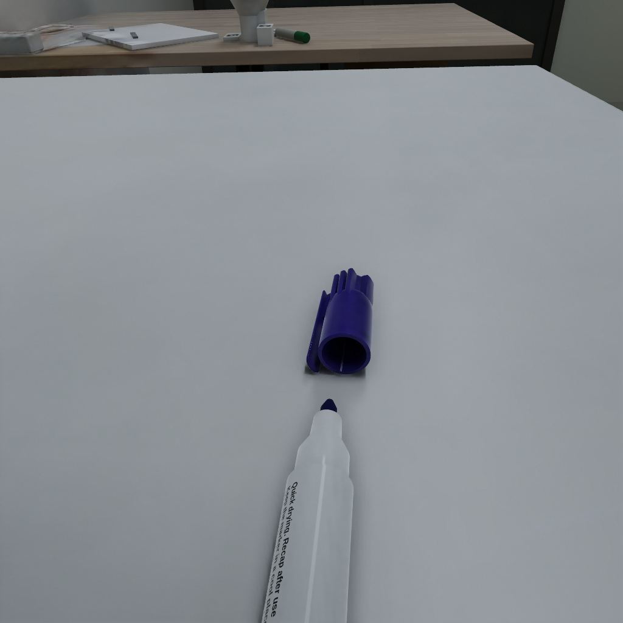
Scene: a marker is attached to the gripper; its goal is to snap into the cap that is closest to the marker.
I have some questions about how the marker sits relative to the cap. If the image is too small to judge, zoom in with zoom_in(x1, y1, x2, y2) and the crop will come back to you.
zoom_in(240, 310, 420, 490)
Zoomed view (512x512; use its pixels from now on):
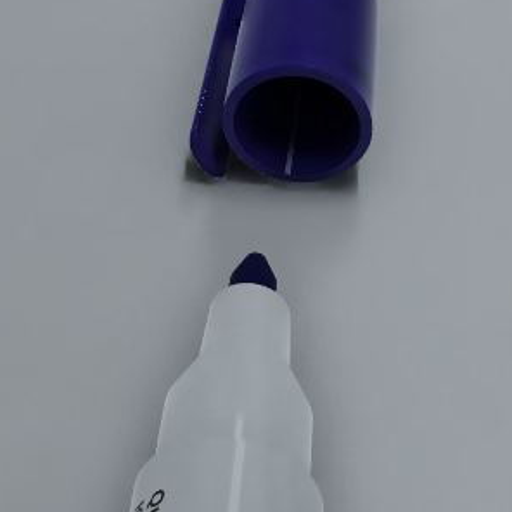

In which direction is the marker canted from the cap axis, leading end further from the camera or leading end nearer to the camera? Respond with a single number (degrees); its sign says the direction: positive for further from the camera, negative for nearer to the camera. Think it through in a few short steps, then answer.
Leading end at [256, 256]
20 mm back along its center line: [237, 420]
If it were straight, that would be at [231, 425]
The difference has a component of 6.3 px nearer to the camera
At about 7.95 px/mm, that's 6.3 / 7.95 = 0.8 mm
Its back end leans asin(0.8 / 20) = 2° that way, so its leading end points further from the camera
=> 2

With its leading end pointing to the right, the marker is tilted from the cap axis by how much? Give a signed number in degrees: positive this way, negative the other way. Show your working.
Leading end at [256, 256]
20 mm back along its center line: [237, 420]
If it were straight, that would be at [231, 425]
The difference has a component of 5.4 px to the right
At about 12.05 px/mm, that's 5.4 / 12.05 = 0.4 mm
Its back end leans asin(0.4 / 20) = 1° that way, so its leading end points to the left
=> -1

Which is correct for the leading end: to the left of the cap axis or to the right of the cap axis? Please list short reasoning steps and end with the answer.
Leading end at [256, 256], cap at [296, 126]
Gap along the axis ≈ 18.7 mm
Pushed straight in, it lands at [275, 130]
Its miss has a component of 21.1 px to the left
Scale that way ≈ 9.65 px/mm
Offset = 21.1 / 9.65 = 2.2 mm
=> Left

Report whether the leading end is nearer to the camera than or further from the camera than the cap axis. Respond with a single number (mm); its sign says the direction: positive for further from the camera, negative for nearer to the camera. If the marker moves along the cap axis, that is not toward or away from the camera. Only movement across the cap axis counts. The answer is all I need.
0.9

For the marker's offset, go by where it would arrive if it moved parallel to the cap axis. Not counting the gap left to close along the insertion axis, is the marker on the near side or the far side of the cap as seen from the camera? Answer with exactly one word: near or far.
far

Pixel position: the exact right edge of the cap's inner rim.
[360, 135]

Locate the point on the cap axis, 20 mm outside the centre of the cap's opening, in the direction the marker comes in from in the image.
[279, 263]

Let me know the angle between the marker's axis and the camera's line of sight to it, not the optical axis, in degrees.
42 degrees

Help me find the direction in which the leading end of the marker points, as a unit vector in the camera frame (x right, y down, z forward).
[0.11, -0.54, 0.84]

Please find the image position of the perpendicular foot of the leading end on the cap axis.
[280, 253]

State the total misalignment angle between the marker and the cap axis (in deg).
3 degrees

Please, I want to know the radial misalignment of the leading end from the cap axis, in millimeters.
2.3 mm
